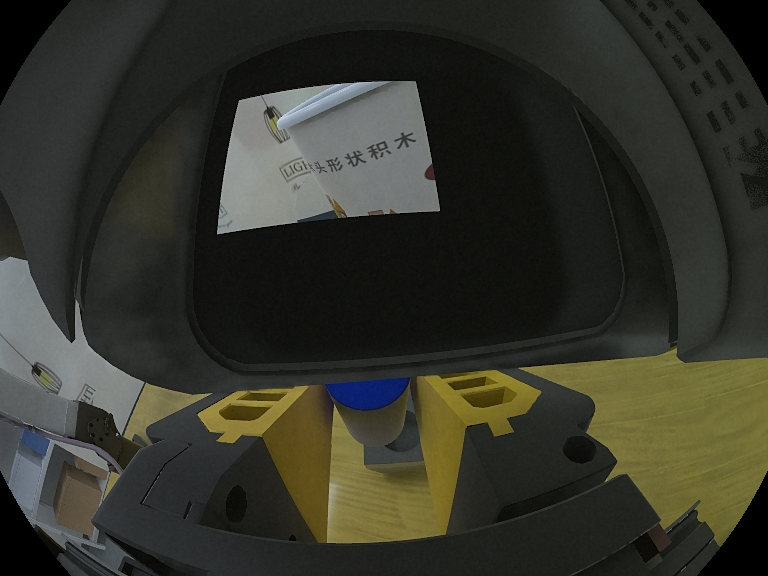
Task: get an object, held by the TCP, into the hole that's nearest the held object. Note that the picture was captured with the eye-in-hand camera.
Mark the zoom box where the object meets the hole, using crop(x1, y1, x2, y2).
crop(330, 340, 500, 510)
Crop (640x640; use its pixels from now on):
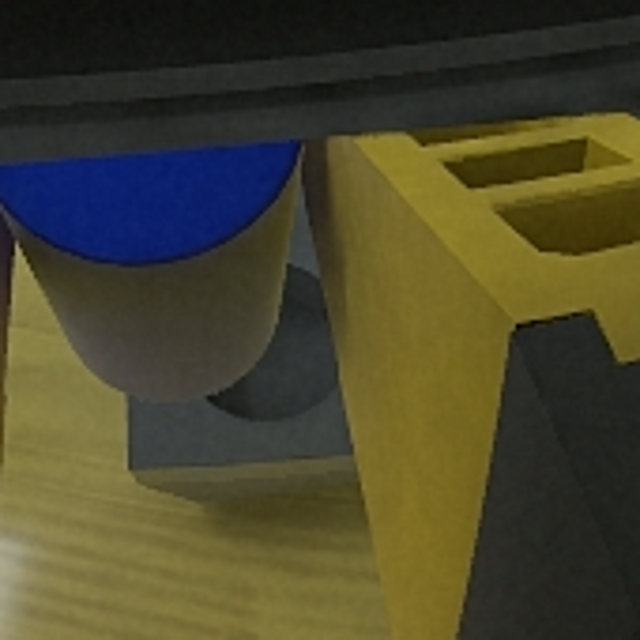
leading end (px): (169, 299)
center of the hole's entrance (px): (265, 339)
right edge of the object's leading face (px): (280, 298)
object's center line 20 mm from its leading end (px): (161, 250)
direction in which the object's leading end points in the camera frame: [0.02, 0.67, 0.74]
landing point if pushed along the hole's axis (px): (187, 391)
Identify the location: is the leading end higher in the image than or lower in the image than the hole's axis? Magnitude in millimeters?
9.8 mm lower
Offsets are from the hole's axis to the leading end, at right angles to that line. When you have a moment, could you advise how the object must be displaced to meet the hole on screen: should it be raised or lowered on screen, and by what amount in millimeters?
Raised, 9.8 mm
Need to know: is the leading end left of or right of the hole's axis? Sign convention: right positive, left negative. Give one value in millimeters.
-14.1
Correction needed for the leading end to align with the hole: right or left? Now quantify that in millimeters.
14.1 mm right
